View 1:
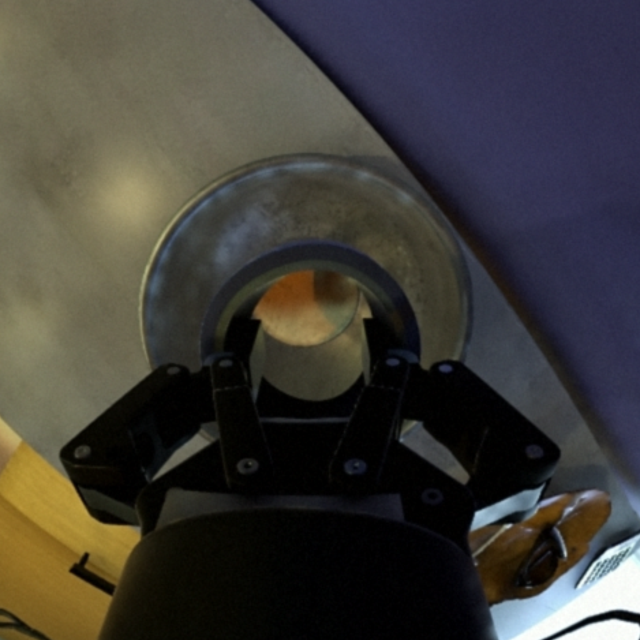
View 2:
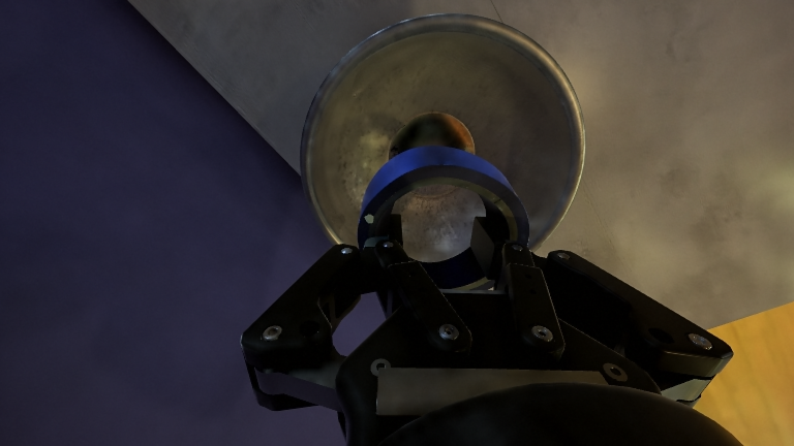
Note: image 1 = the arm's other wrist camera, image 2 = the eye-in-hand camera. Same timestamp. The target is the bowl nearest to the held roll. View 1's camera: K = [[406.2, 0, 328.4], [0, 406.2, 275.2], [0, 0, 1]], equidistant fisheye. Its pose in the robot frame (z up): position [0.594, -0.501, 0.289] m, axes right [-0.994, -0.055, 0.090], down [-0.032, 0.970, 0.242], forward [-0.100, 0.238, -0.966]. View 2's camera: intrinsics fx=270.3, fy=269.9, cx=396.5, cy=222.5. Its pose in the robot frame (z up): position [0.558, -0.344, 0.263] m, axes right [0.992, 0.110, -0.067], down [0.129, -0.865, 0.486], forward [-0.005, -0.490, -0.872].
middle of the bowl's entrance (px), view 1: (309, 335)
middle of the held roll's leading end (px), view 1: (312, 342)
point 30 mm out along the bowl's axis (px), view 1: (312, 358)
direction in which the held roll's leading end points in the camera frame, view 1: [-0.08, -0.16, 0.98]
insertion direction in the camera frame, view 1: [-0.09, -0.24, 0.97]
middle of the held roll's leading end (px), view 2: (436, 220)
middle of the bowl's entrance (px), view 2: (435, 185)
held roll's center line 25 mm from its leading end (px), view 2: (439, 244)
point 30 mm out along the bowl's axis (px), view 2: (437, 203)
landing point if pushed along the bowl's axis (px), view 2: (433, 198)
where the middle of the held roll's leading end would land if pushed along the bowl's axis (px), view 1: (309, 318)
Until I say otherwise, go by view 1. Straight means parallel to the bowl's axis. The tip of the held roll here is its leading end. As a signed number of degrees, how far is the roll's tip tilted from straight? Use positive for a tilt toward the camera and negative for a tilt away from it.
-5°
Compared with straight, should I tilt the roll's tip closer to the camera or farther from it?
Closer to the camera.
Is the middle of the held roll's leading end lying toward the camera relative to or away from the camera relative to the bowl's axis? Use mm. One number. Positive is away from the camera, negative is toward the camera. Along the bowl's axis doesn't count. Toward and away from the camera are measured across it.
-10
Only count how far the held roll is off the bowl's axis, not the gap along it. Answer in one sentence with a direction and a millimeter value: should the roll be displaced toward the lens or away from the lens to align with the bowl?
It should be displaced 10 mm away from the lens.
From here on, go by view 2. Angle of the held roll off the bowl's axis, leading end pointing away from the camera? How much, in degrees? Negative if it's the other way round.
-5
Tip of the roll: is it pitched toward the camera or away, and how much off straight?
Toward, 5°
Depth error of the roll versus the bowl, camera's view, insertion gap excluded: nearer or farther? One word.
farther
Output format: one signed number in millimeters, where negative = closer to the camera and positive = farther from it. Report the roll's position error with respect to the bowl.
10
